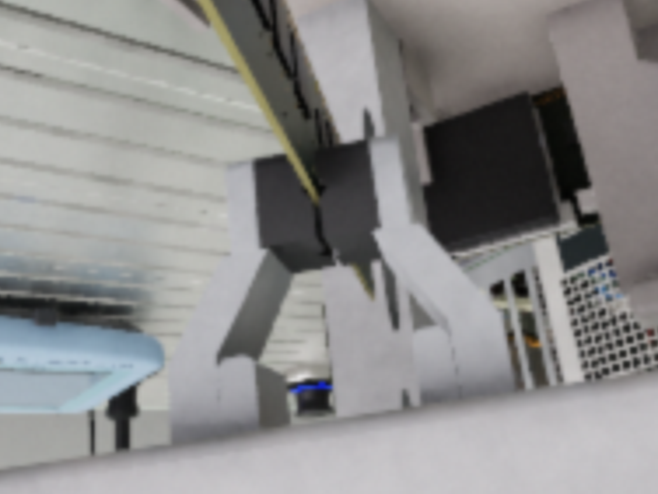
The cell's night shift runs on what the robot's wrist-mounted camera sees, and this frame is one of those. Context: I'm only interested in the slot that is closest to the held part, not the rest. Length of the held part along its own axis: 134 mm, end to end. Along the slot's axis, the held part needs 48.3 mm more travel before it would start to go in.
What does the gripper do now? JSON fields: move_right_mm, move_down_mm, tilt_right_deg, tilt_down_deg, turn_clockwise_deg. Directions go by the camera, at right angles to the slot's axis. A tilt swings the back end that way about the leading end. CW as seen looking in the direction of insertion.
{"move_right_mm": -13.4, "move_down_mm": -3.9, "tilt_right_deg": -16, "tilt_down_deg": -1, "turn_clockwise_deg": 0}
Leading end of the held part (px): [367, 246]
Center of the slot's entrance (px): [389, 282]
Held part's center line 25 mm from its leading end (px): [352, 214]
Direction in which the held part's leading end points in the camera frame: [0.15, 0.34, 0.93]
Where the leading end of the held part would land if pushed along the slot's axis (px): [428, 289]
